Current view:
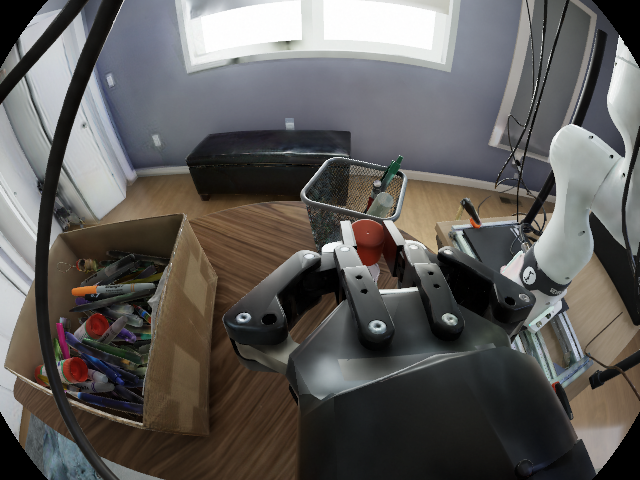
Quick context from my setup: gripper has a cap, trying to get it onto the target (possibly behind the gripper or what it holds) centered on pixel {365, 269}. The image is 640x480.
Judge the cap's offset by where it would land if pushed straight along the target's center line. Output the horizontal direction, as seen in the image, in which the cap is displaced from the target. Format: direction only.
left

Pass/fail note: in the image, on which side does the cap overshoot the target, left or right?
Left

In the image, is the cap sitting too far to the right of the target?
No
